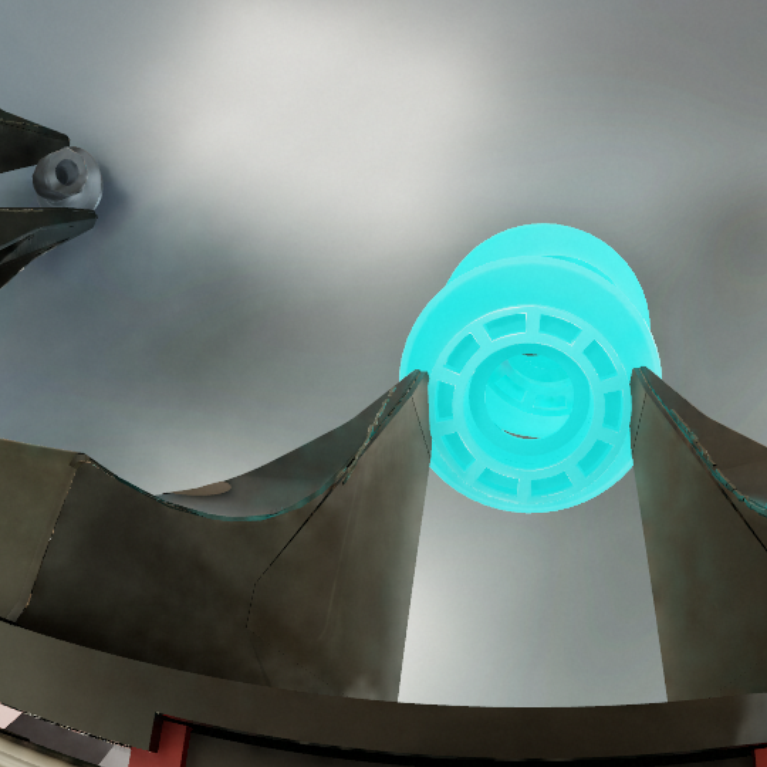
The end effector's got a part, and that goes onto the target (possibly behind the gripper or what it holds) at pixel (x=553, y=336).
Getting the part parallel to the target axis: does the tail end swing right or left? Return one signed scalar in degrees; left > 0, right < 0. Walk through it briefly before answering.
Leading end at (530, 387)
20 mm back along its center line: (528, 402)
If it were straight, that would be at (537, 399)
The difference has a component of 8.7 px left
At about 4.74 px/mm, that's 8.7 / 4.74 = 1.8 mm
Its tail end leans asin(1.8 / 20) = 5° that way, so its leading end points right
Answer: -5
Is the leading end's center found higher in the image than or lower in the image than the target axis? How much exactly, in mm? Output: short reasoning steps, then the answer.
Leading end at (530, 387), target at (553, 336)
Gap along the axis ≈ 13.2 mm
Pushed straight on, it lands at (526, 380)
Its miss has a component of 43.4 px down in the image
Scale that way ≈ 3.86 px/mm
Offset = 43.4 / 3.86 = 11.2 mm
Answer: lower, 11.2 mm
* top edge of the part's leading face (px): (530, 255)
